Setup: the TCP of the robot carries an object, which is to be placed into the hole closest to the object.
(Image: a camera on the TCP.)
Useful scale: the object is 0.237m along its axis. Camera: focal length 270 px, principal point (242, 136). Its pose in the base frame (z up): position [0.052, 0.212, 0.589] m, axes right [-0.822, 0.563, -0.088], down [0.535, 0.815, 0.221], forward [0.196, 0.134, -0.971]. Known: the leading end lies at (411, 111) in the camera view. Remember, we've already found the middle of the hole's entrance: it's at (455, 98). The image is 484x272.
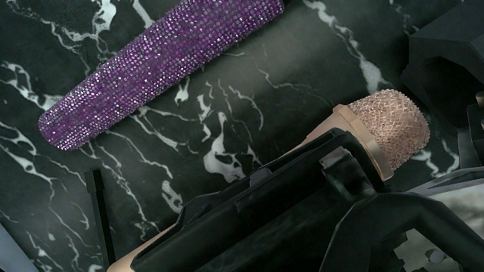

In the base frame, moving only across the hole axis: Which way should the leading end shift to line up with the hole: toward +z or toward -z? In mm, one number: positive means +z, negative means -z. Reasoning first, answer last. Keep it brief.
Move toward the bottom of the picture ≈ 5.7 mm, along [0.00, 0.92, 0.38]
Move away from the viewer ≈ -9.2 mm, along [0.00, 0.38, -0.92]
z: 5.7 × 0.38 + -9.2 × -0.92 = 10.6 mm
Answer: 10.6
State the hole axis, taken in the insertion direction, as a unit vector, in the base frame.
[-1.00, 0.00, 0.00]
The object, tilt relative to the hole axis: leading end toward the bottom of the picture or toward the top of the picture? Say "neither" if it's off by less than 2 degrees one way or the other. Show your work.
Leading end at (411, 111)
20 mm back along its center line: (379, 130)
If it were straight, that would be at (379, 130)
The difference has a component of 0.1 px toward the bottom of the picture
At about 1.76 px/mm, that's 0.1 / 1.76 = 0.1 mm
Its rear end leans asin(0.1 / 20) = 0° that way
Answer: neither
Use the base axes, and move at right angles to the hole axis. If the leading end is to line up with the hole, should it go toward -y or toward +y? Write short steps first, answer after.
Move toward the bottom of the picture ≈ 5.7 mm, along [0.00, 0.92, 0.38]
Move away from the viewer ≈ -9.2 mm, along [0.00, 0.38, -0.92]
y: 5.7 × 0.92 + -9.2 × 0.38 = 1.7 mm
Answer: +y
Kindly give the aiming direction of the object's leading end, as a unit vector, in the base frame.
[-1.00, 0.00, -0.01]
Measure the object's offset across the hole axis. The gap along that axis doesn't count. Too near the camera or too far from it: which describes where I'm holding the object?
Too far from it.
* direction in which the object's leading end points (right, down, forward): [0.82, -0.54, -0.19]
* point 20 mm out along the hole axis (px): (419, 119)
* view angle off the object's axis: 71 degrees
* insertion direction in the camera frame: [0.82, -0.54, -0.20]
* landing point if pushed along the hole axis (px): (441, 94)
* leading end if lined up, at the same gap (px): (423, 117)
